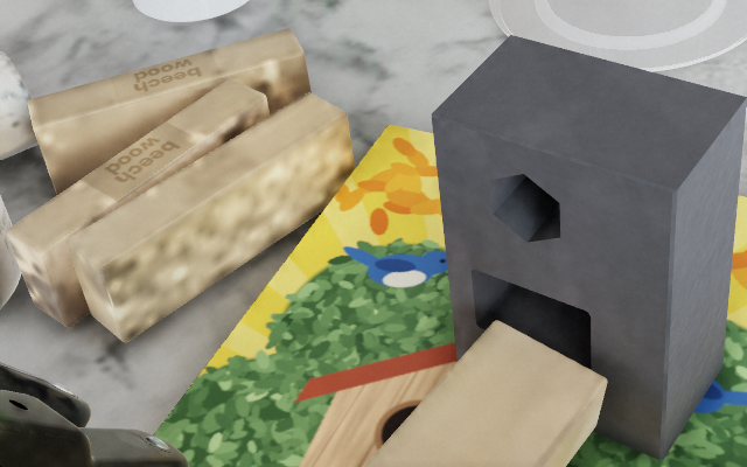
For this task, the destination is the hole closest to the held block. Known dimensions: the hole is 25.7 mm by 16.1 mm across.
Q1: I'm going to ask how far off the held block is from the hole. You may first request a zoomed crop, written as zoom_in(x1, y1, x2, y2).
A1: zoom_in(397, 117, 747, 467)
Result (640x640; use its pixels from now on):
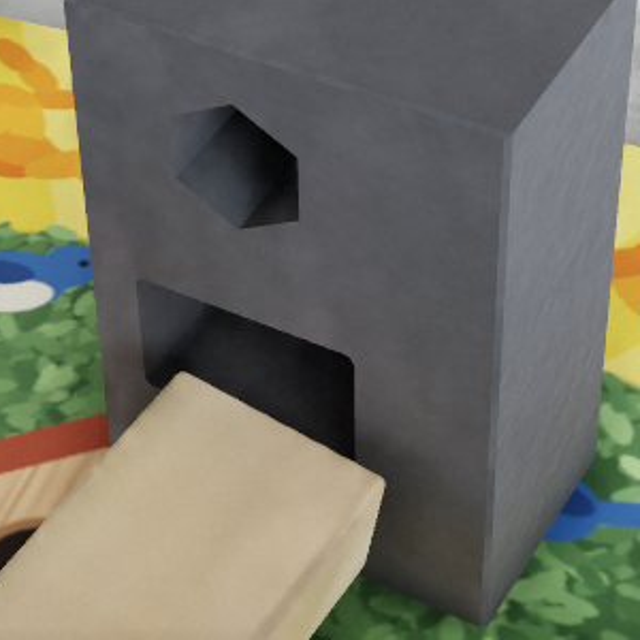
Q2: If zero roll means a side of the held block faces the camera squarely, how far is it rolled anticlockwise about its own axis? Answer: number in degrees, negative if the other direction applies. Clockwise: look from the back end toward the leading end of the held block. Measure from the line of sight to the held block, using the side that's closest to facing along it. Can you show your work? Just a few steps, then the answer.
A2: Across its leading end, its midline runs from (174, 410) to (378, 521)
Square to the camera, that would run from (181, 392) to (368, 539)
So it's rolled about 16° anticlockwise
Answer: 16
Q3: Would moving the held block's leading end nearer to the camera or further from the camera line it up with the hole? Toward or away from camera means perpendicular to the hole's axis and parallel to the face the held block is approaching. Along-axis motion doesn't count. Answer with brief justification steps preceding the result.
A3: Leading end at (274, 465), hole at (245, 371)
Gap along the axis ≈ 4.3 mm
Pushed straight in, it lands at (294, 438)
Its miss has a component of 24.0 px further from the camera
Scale that way ≈ 5.63 px/mm
Offset = 24.0 / 5.63 = 4.3 mm
Answer: nearer
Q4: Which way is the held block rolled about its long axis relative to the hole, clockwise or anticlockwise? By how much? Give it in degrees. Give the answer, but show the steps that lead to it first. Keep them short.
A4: Across its leading end, its midline runs from (174, 410) to (378, 521)
Matched to the hole, that would run from (173, 423) to (379, 509)
So it's rolled about 9° clockwise
Answer: clockwise, 9°
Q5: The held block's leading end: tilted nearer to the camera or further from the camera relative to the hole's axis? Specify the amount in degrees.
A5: further, 1°
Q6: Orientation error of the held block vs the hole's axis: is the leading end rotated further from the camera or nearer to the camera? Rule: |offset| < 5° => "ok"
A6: ok
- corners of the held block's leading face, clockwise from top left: (181, 365), (389, 476), (366, 564), (167, 454)
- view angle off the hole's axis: 53°
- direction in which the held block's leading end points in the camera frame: [0.58, -0.57, 0.58]
